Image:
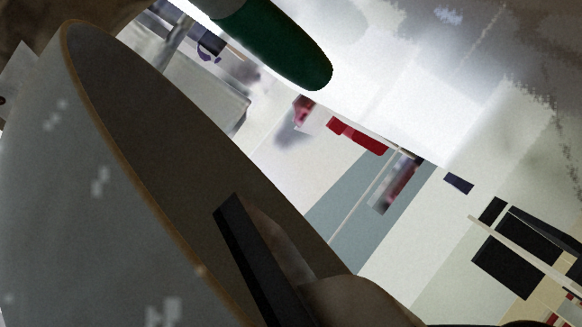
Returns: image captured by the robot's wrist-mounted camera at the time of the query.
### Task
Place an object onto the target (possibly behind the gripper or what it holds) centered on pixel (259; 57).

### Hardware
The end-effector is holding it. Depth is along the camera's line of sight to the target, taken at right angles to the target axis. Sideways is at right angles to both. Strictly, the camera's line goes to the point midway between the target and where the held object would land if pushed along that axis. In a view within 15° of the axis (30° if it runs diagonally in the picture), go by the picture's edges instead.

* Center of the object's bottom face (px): (237, 178)
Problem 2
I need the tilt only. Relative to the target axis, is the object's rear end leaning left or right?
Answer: Left
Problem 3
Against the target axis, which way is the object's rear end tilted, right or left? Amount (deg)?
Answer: Left, 8°
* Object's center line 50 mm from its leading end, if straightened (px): (159, 284)
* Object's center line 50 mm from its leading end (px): (145, 271)
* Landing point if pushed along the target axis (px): (303, 88)
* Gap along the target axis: 4.2 cm
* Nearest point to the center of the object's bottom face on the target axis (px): (196, 144)
